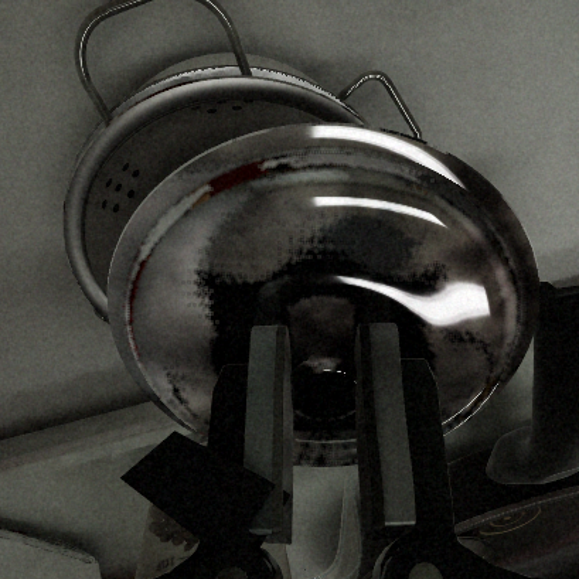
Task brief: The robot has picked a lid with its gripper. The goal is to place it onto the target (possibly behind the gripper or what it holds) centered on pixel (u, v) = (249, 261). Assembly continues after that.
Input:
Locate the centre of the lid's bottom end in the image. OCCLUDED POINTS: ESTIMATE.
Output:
(323, 339)
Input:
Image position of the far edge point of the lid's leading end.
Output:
(333, 462)
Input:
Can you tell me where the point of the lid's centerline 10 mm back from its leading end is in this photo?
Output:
(324, 368)
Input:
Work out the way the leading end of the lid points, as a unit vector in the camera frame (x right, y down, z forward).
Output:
[-0.01, -0.65, 0.76]
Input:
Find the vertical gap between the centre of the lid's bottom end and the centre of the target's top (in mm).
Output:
40.6 mm
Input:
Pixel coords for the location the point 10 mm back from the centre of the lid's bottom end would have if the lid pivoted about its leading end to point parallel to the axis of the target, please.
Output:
(331, 370)
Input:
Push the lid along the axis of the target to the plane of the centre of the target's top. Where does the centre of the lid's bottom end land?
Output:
(302, 242)
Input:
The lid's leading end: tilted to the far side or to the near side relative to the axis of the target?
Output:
far side
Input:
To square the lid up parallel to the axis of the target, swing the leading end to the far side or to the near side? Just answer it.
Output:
near side
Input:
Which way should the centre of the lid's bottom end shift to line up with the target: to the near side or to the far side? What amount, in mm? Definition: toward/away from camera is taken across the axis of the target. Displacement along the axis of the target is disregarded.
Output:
far side, 3.8 mm
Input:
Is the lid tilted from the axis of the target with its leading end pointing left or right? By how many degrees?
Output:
right, 7.7°
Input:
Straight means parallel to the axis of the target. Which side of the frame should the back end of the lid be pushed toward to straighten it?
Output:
Right
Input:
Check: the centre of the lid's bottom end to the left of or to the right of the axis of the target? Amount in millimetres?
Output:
right, 16.2 mm
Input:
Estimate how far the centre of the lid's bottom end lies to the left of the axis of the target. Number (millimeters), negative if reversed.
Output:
-16.2
